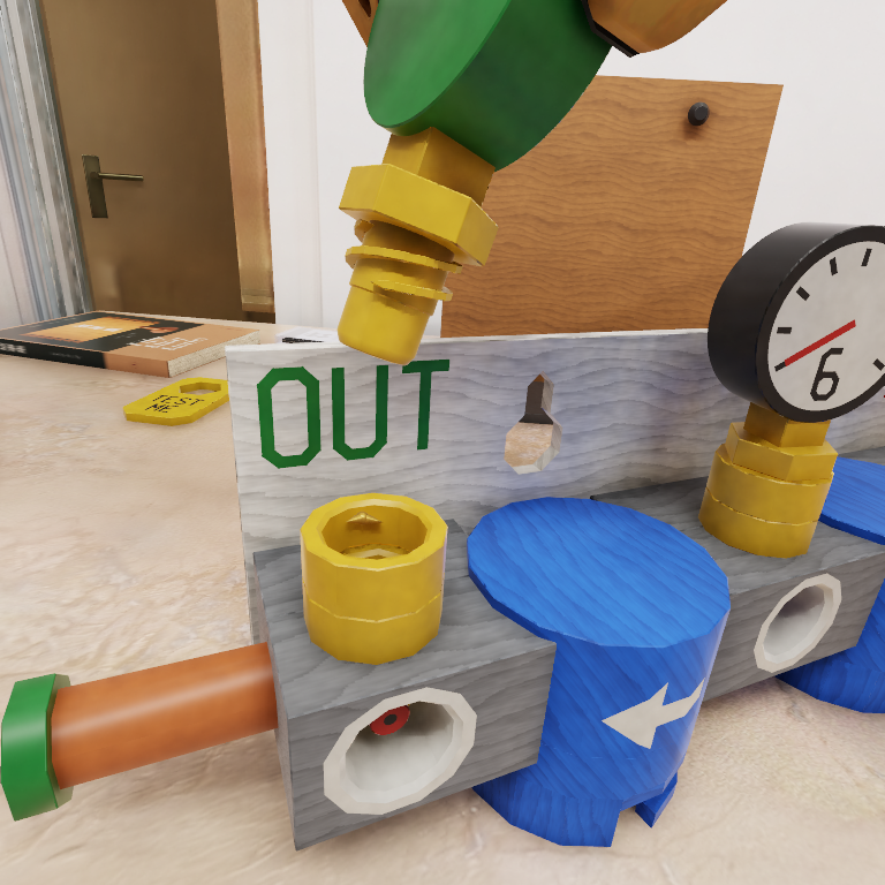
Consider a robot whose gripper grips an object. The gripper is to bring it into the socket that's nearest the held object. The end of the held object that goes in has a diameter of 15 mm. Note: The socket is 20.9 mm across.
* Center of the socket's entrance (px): (375,526)
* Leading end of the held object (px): (372,353)
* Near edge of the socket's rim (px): (375,557)
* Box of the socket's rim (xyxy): [319, 500, 428, 557]
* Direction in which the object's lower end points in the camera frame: [-0.35, 0.92, 0.17]
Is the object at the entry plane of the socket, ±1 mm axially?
No
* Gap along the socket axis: 35.4 mm
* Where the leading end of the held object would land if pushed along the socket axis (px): (371,521)
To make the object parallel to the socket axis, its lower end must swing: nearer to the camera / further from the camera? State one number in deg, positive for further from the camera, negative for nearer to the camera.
10
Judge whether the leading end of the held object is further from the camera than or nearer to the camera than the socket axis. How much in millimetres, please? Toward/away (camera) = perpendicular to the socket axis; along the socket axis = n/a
2.1 mm further
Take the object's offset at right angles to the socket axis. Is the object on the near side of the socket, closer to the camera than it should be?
No
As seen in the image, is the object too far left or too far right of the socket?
Too far left
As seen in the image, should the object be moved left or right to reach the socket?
Right
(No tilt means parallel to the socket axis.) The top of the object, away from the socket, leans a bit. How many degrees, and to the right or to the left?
18° to the right
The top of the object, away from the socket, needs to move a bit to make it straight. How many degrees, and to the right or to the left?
18° to the left
